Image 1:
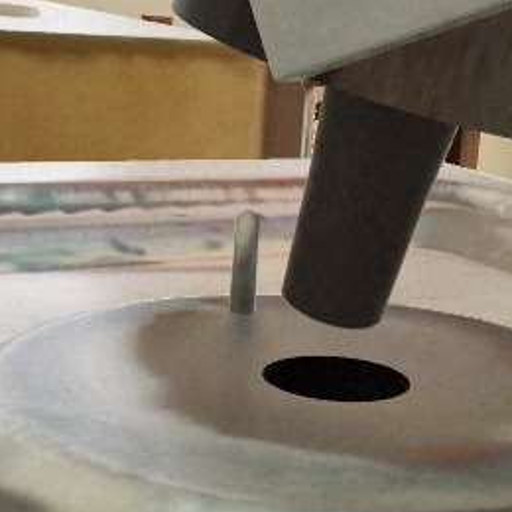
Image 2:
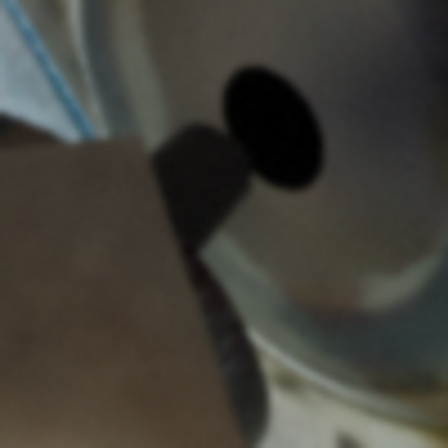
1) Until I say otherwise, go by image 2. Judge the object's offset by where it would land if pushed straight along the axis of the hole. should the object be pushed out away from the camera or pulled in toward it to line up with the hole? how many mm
pulled in toward the camera, 2 mm
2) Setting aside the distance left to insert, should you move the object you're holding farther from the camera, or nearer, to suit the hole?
Nearer
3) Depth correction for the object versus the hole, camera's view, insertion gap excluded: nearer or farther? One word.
nearer
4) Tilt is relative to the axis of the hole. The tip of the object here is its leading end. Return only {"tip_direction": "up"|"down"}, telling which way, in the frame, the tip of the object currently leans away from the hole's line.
{"tip_direction": "up"}
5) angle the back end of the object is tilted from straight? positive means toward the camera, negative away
+4°
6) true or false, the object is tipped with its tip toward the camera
false
